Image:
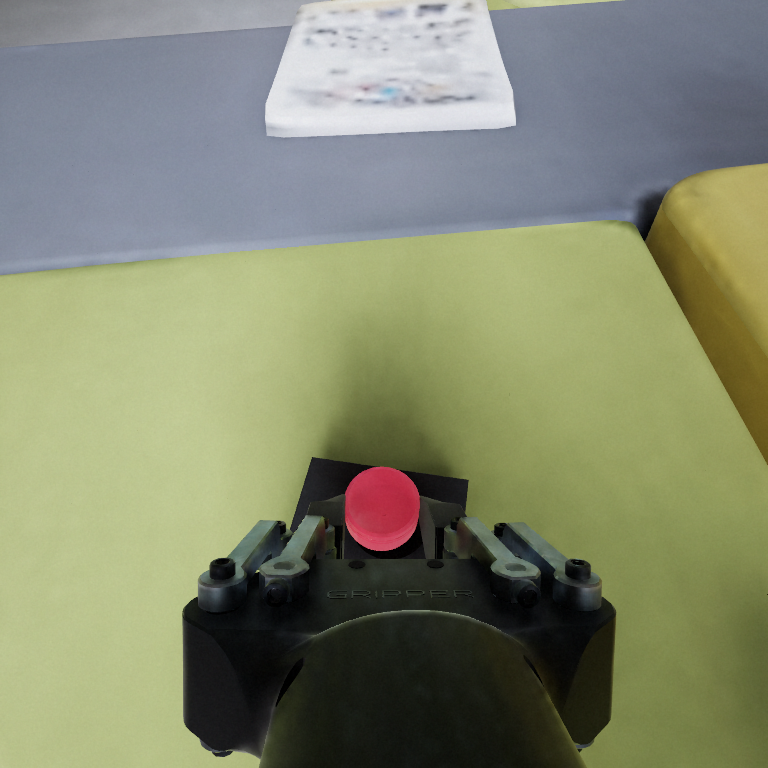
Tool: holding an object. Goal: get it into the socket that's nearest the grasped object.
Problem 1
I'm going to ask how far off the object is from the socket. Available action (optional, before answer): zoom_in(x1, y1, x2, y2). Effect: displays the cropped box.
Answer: zoom_in(290, 440, 450, 600)
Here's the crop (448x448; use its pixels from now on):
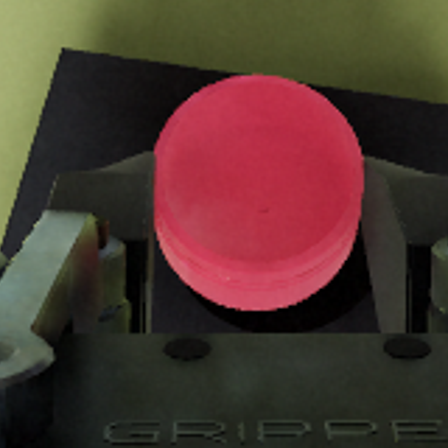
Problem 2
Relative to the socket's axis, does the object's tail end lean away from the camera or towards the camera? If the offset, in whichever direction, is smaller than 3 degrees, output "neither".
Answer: neither
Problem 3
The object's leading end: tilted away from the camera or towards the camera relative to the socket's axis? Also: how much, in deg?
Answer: away, 1 degree
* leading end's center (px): (255, 216)
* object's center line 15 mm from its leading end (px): (257, 177)
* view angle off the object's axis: 23 degrees
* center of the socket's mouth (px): (279, 225)
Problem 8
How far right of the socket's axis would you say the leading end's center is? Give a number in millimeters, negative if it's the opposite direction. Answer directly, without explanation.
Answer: -3.6
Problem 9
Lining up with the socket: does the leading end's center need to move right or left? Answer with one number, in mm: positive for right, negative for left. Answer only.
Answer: 3.6
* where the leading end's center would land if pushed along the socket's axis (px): (256, 222)
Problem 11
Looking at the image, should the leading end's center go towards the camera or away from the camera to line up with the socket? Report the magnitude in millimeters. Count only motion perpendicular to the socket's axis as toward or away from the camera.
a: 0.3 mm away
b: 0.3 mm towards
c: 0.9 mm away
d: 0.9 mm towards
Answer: d
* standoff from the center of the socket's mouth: 2.2 mm
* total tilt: 4 degrees
